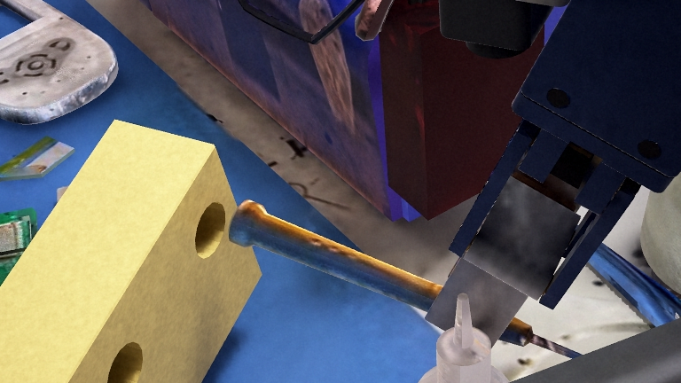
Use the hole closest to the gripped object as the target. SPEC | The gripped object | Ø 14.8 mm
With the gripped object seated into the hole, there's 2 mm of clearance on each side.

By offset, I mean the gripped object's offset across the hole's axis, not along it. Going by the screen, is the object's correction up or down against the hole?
The correction is down on the screen.
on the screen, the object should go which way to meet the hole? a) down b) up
a
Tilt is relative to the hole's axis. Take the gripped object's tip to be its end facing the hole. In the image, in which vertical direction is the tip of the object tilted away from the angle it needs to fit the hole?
Up
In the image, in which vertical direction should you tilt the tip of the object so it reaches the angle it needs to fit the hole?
Down
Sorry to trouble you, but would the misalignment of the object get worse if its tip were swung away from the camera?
No
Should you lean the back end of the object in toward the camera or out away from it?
toward
